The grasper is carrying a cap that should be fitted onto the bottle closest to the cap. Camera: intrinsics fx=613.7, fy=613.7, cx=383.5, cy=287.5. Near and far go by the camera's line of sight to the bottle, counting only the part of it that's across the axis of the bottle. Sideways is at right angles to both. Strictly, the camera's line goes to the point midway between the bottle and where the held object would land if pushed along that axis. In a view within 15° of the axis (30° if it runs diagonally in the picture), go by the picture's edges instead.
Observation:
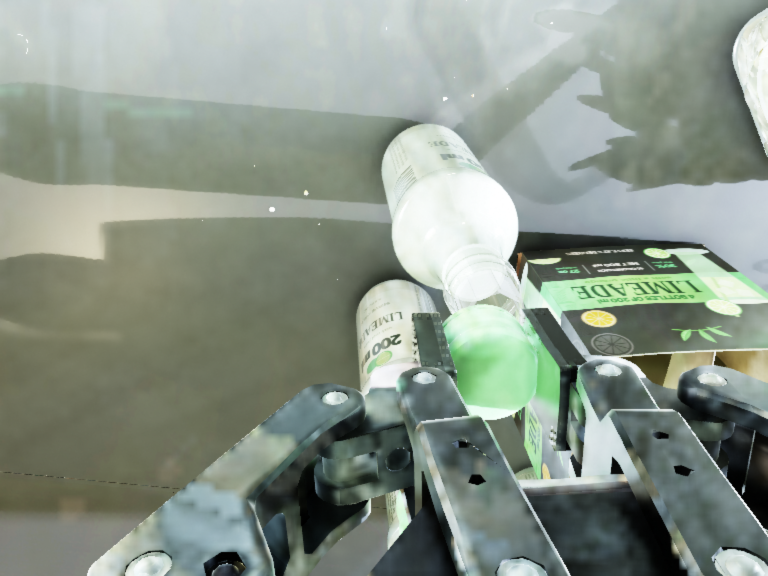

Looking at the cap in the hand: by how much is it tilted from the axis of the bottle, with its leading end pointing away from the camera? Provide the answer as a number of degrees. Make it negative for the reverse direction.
6

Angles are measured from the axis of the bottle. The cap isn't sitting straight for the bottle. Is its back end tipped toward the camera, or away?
Toward

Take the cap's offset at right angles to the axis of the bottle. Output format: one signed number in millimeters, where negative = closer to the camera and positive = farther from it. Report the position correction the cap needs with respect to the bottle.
5.6

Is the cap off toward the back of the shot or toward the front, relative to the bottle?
Toward the front

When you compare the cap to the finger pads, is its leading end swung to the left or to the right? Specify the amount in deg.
0°

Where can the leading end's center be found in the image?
(479, 345)

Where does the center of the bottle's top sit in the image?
(494, 318)

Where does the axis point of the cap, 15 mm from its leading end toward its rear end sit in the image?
(489, 373)

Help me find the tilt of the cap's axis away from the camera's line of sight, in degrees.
30°

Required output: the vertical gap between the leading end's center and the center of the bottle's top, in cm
1.81 cm

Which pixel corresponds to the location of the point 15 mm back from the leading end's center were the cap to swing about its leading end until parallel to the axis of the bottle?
(491, 378)

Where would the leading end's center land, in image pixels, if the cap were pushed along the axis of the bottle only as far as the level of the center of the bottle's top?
(466, 312)
